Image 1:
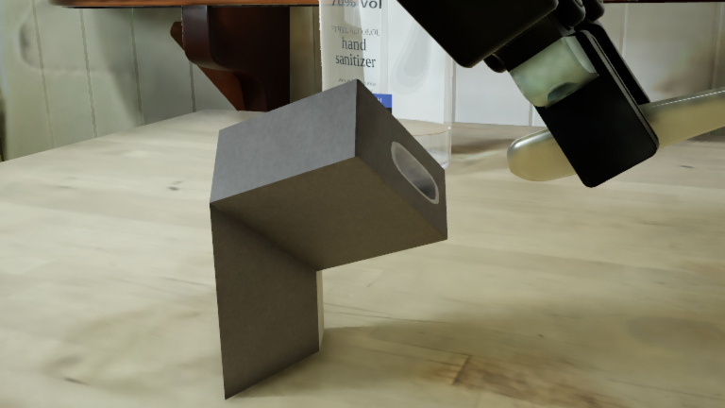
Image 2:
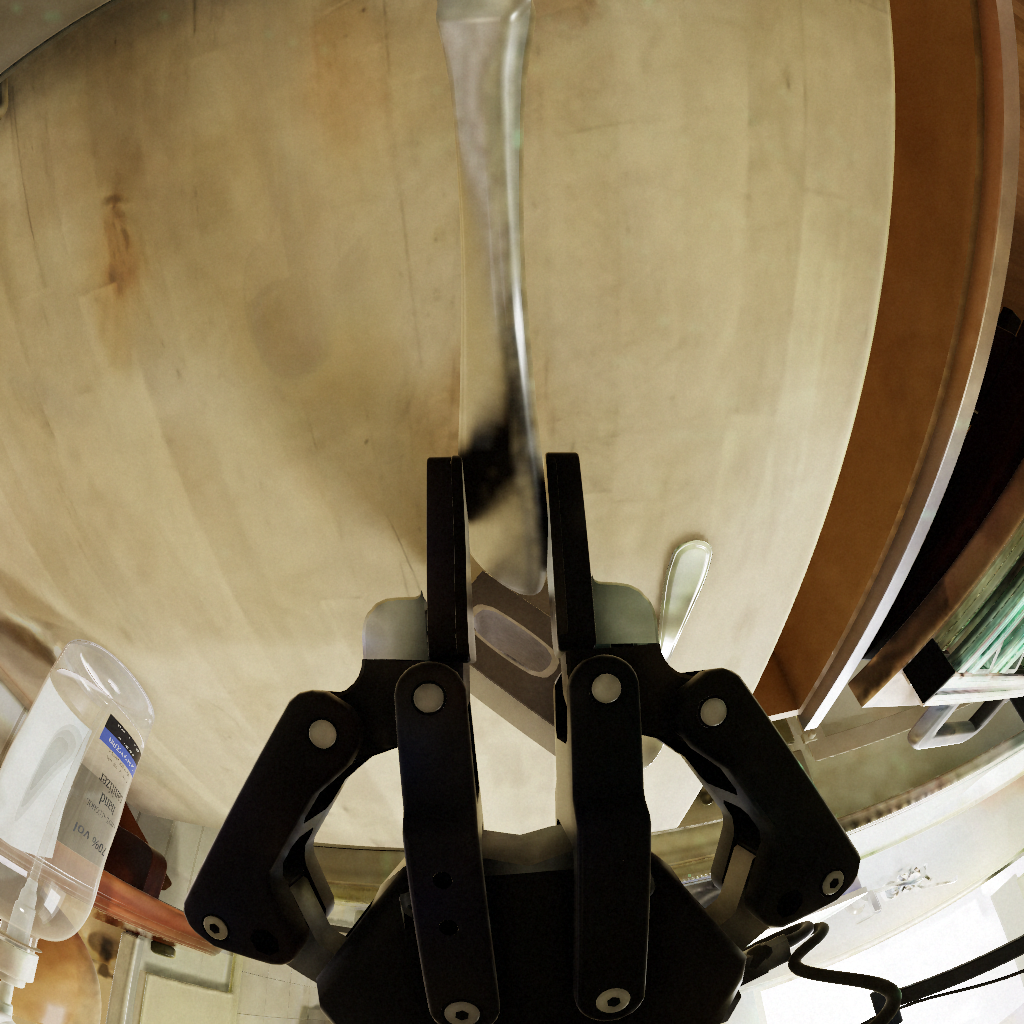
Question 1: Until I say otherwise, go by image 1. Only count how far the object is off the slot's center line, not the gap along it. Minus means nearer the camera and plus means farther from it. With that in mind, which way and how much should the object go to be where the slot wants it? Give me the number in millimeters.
-0.8 mm

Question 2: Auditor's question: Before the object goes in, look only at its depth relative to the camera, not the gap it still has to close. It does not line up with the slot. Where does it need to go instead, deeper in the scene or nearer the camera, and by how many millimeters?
Nearer the camera, 0.8 mm

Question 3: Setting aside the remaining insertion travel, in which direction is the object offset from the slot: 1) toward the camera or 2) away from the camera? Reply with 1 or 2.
2

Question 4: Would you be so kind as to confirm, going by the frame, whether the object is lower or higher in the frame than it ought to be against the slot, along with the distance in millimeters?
Lower, 5.7 mm

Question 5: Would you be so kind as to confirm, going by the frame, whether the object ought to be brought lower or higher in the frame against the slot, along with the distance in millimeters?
Higher, 5.7 mm

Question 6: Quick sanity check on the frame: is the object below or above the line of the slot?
Below
